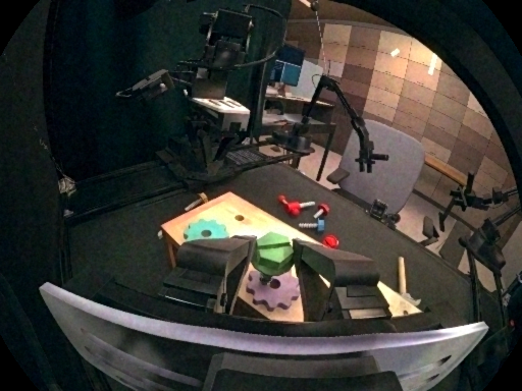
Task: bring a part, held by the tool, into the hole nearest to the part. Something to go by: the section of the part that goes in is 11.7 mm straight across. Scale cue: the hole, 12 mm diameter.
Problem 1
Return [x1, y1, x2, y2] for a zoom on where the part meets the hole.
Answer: [190, 210, 300, 320]
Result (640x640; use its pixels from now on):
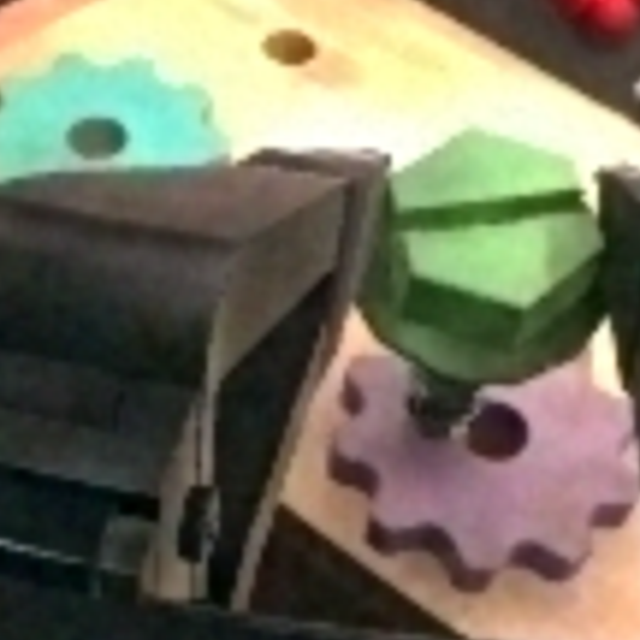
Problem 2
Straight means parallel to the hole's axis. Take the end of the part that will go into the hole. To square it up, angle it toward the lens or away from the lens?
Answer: Toward the lens
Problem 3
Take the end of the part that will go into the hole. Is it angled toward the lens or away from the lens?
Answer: Away from the lens
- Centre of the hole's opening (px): (493, 429)
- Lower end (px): (436, 411)
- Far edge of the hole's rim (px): (502, 401)
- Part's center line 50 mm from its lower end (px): (482, 246)
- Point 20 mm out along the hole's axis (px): (520, 358)
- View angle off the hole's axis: 35°
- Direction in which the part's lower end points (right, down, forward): [-0.10, 0.75, 0.66]
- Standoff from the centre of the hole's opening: 3.6 mm
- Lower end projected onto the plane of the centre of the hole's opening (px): (432, 423)
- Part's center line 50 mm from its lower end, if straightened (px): (501, 199)
